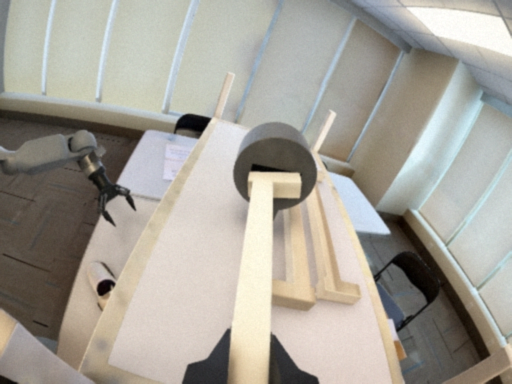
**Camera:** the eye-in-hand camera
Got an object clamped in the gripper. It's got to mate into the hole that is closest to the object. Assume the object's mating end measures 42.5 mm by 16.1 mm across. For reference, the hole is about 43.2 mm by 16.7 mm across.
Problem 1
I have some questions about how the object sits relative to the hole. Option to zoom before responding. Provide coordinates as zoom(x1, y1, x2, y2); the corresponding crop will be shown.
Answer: zoom(150, 130, 380, 360)
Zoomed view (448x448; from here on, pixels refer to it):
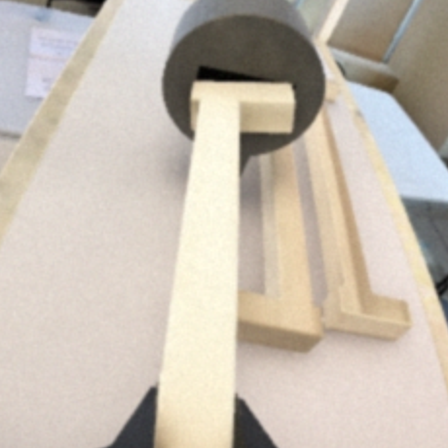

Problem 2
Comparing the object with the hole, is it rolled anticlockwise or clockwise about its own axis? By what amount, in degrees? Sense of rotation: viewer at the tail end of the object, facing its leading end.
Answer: anticlockwise, 12.1°

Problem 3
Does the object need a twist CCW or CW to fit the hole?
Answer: It needs a 12.1° twist CW.

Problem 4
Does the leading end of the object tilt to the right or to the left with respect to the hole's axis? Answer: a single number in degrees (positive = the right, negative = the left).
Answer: 1.0

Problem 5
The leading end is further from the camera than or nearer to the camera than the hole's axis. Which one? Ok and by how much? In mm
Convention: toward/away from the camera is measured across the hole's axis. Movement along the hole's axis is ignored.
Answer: further, 2 mm

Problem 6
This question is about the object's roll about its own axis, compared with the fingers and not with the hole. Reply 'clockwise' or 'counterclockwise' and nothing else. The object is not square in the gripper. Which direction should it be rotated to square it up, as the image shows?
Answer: clockwise

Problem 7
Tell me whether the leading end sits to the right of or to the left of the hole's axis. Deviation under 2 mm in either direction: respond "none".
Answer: none
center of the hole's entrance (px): [244, 91]
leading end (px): [242, 97]
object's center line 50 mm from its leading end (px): [241, 169]
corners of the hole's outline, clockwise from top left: [199, 65], [296, 85], [285, 117], [192, 98]
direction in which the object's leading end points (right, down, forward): [0.07, -0.55, 0.84]
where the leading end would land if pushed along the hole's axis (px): [242, 96]
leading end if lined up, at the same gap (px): [244, 92]
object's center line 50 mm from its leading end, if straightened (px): [244, 170]
